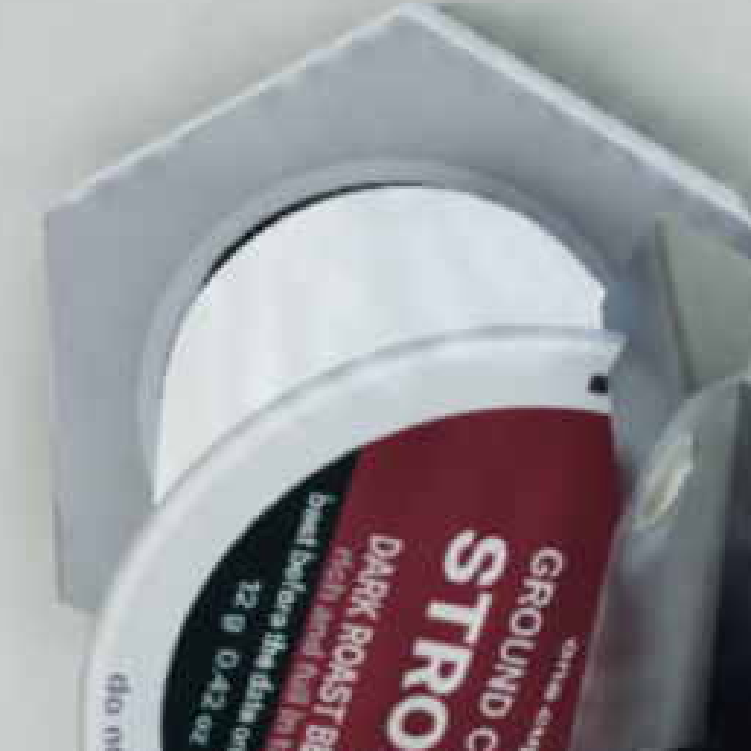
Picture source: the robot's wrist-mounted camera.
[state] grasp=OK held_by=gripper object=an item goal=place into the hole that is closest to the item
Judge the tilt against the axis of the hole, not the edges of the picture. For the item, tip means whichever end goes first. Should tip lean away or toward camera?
away

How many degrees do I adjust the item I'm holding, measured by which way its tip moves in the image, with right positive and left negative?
14°

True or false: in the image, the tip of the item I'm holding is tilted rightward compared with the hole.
False

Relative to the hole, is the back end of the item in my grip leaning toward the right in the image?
Yes

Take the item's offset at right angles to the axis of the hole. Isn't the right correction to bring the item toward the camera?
No

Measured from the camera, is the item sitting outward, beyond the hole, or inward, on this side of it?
Inward

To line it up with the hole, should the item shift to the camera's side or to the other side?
the other side
